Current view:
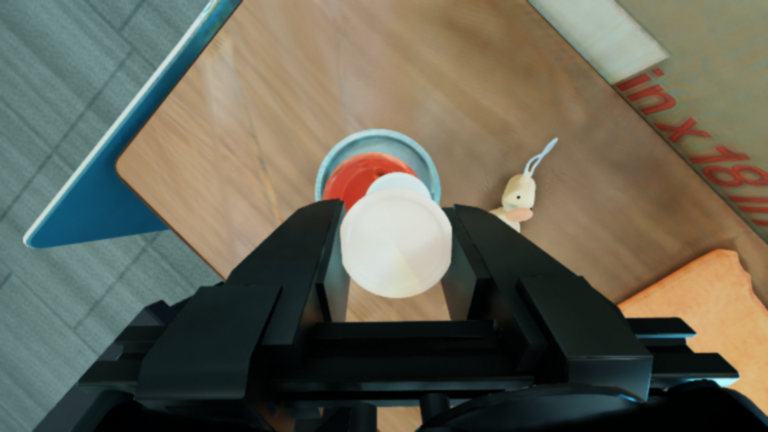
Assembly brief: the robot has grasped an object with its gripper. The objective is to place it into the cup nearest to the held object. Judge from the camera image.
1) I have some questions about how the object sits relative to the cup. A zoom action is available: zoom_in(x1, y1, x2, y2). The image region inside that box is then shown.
zoom_in(260, 60, 510, 310)
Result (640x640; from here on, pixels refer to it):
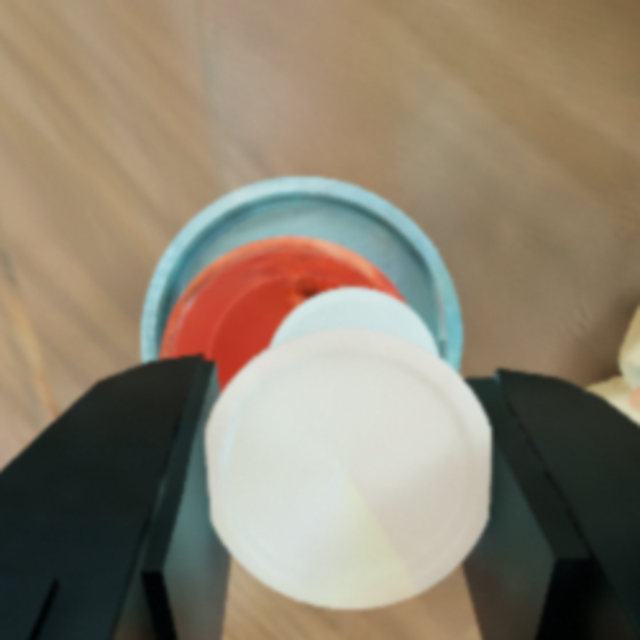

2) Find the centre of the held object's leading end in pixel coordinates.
[352, 374]

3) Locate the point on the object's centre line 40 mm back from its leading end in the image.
[348, 448]

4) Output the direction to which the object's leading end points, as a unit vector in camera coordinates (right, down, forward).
[0.06, -0.24, 0.97]

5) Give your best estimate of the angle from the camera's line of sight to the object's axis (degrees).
12°

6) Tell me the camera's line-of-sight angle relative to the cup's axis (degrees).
7°

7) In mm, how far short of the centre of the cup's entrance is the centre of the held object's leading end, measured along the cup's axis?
Unclear from nearly end-on: about 0 to 7 mm. A look from the side would settle it.

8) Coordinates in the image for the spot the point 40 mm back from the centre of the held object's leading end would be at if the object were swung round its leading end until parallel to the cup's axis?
[347, 390]

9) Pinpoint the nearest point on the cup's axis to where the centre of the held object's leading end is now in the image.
[287, 373]

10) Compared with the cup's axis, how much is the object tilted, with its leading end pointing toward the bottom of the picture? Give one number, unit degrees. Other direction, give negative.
-9

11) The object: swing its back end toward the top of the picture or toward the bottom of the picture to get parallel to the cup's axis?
Up
